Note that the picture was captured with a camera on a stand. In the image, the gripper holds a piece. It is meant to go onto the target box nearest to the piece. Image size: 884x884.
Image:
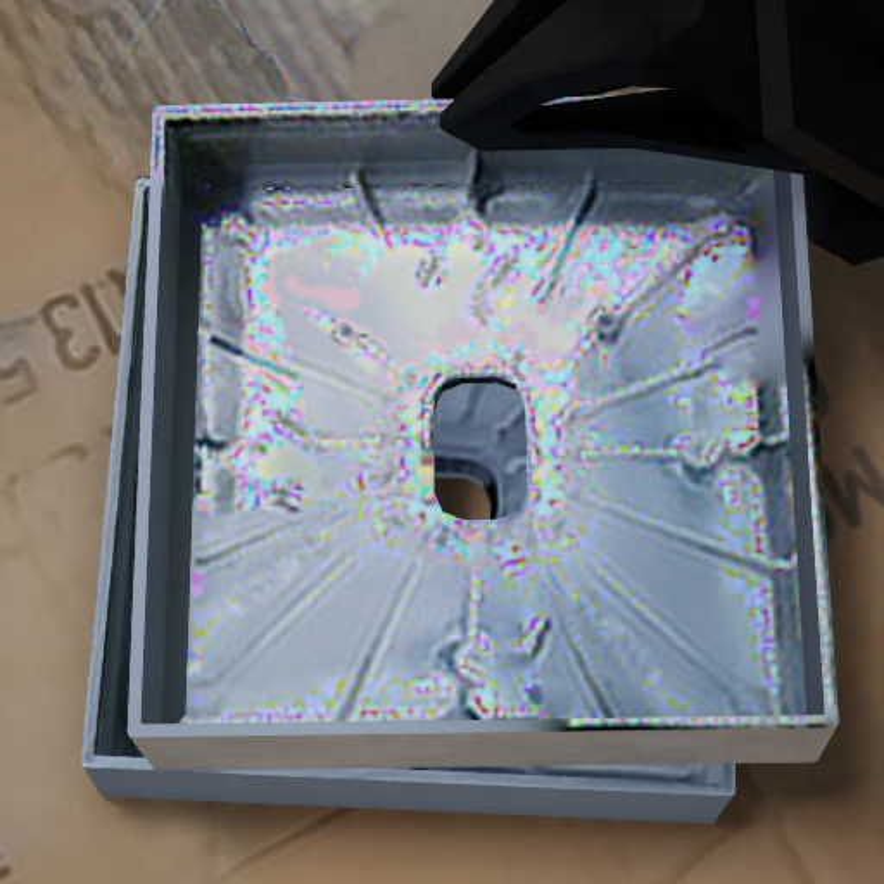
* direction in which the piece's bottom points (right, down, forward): [0.04, 0.34, 0.94]

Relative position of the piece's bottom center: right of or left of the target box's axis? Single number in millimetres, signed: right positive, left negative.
11.7

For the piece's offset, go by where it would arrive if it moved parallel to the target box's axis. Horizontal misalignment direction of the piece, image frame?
right
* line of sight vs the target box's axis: 19°

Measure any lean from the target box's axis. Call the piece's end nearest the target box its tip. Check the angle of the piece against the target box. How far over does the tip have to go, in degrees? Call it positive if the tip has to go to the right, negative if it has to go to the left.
-4°

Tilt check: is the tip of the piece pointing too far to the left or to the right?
right

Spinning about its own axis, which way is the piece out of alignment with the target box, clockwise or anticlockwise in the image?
It's out anticlockwise.

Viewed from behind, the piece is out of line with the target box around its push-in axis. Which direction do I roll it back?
Clockwise
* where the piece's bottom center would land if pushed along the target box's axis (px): [478, 466]
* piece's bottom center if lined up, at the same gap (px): [423, 459]

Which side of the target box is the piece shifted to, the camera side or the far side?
The far side, 2.3 mm.

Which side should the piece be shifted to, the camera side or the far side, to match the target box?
The camera side, 2.3 mm.
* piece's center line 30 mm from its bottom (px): [476, 401]
